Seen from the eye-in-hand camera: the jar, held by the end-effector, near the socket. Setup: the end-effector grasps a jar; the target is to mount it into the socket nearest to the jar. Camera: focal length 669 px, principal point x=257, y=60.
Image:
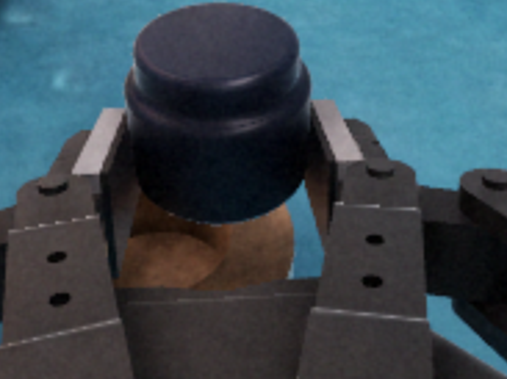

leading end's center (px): x=221, y=165
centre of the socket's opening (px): x=152, y=232
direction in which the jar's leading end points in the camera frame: [0.00, 0.85, 0.53]
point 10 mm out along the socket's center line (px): x=150, y=204
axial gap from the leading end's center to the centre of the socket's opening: 26.4 mm
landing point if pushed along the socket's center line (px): x=222, y=245
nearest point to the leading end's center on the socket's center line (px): x=145, y=153
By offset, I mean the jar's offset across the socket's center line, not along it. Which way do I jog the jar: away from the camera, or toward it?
away
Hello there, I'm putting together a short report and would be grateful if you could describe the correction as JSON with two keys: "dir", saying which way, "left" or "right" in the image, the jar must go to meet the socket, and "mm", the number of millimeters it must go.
{"dir": "left", "mm": 17.7}
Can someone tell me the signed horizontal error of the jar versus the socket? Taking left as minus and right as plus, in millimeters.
+17.7 mm
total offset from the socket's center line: 18.7 mm
